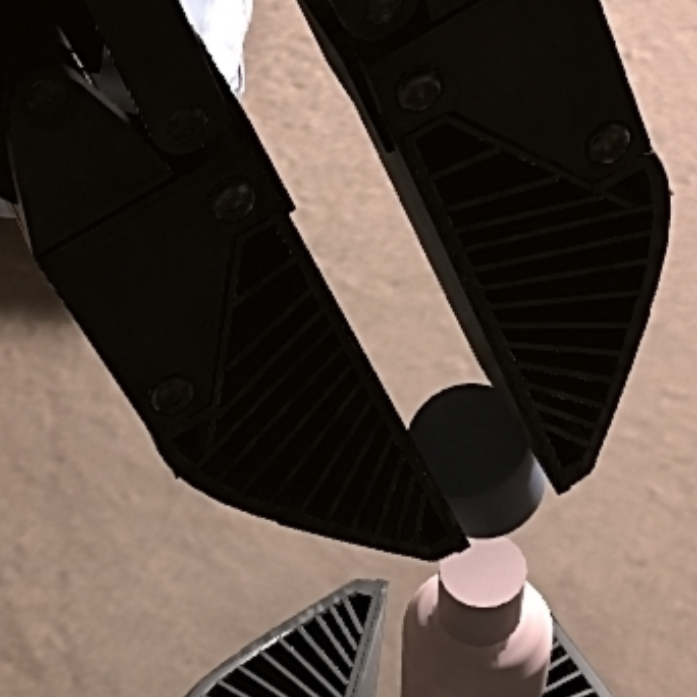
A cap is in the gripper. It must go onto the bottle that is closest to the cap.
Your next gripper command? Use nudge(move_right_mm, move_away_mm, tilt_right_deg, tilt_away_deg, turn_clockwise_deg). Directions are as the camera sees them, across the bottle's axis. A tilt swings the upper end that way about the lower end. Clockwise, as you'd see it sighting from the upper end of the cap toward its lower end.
nudge(0.2, -3.8, 13, 8, 0)
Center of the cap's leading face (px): (487, 487)
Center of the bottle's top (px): (483, 569)
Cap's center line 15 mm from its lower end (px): (464, 435)
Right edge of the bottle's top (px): (527, 572)
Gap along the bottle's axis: 14.1 mm
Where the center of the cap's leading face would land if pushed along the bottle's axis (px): (483, 544)
